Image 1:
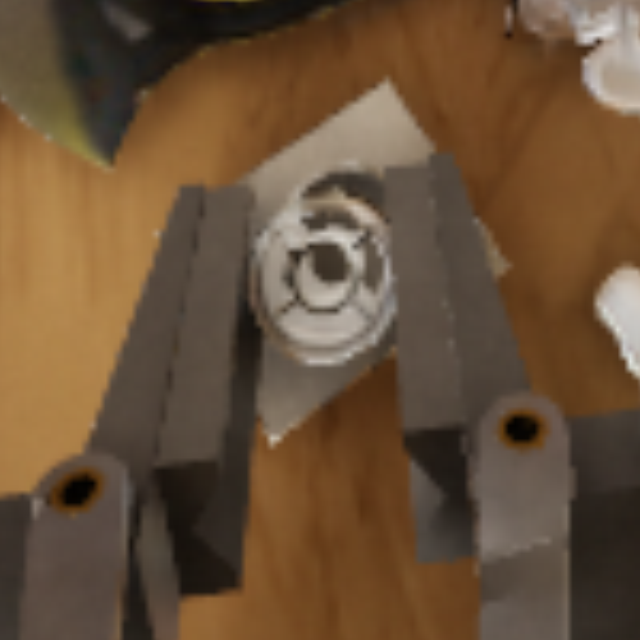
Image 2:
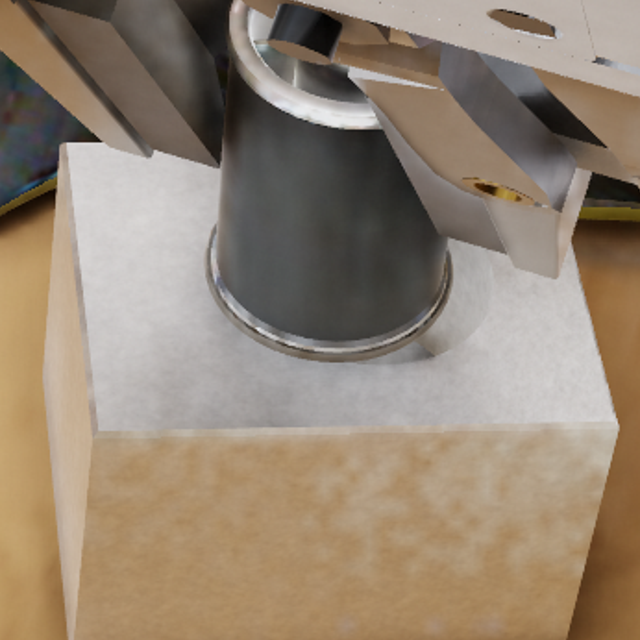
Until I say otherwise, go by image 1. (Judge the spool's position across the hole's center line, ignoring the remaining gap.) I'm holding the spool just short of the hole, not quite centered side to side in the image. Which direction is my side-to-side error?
Leftward.

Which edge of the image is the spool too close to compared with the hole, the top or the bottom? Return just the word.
bottom

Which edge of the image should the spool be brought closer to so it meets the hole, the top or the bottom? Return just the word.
top

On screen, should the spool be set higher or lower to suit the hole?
higher

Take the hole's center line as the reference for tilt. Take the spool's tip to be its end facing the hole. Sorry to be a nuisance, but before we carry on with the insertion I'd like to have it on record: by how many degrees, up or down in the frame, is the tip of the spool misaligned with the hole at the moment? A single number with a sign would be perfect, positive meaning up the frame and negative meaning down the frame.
+4°

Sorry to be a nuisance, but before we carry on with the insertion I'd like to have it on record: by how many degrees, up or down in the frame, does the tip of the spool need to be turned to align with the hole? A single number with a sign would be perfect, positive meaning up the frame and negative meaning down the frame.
-4°
